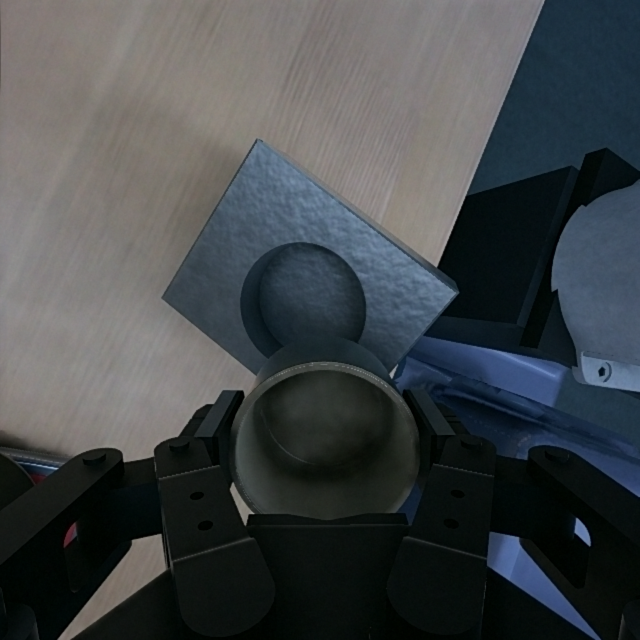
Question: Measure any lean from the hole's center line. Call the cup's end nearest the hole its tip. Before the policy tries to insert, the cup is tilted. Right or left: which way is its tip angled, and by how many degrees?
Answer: Left, 14 degrees

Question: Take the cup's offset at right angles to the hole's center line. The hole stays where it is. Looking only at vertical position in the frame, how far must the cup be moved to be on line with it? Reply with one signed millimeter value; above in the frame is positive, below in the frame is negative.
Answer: +31.1 mm

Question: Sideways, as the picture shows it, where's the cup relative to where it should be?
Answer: Too far right

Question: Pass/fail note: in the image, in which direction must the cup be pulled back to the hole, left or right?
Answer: Left
